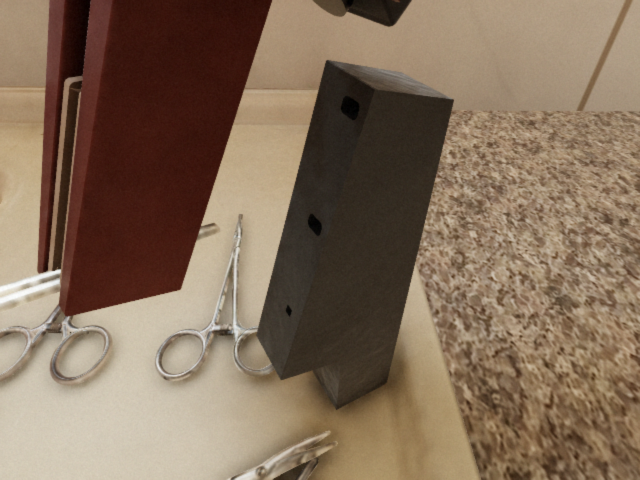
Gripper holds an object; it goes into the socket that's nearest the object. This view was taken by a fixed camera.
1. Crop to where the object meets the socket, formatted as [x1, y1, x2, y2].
[200, 150, 360, 310]
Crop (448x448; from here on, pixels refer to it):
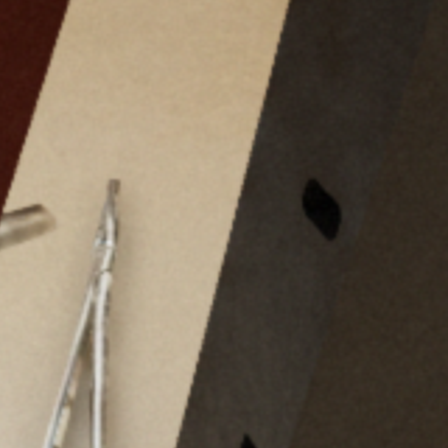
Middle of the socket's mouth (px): [321, 209]
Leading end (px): [50, 216]
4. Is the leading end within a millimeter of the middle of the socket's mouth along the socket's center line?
No
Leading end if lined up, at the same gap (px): [46, 235]
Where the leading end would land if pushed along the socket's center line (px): [327, 191]
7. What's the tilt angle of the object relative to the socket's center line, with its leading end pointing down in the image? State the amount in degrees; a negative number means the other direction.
-12
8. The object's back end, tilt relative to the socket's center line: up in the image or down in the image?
Down
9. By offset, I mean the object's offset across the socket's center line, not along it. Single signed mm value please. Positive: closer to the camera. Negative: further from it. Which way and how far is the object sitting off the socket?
1.4
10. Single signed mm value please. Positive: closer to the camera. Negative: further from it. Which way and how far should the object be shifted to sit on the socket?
-1.4
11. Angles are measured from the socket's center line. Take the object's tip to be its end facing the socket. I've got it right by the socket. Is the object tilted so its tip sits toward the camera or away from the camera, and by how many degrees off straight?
Tip away from the camera, 8°
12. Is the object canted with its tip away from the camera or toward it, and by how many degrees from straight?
Tip away from the camera, 8°
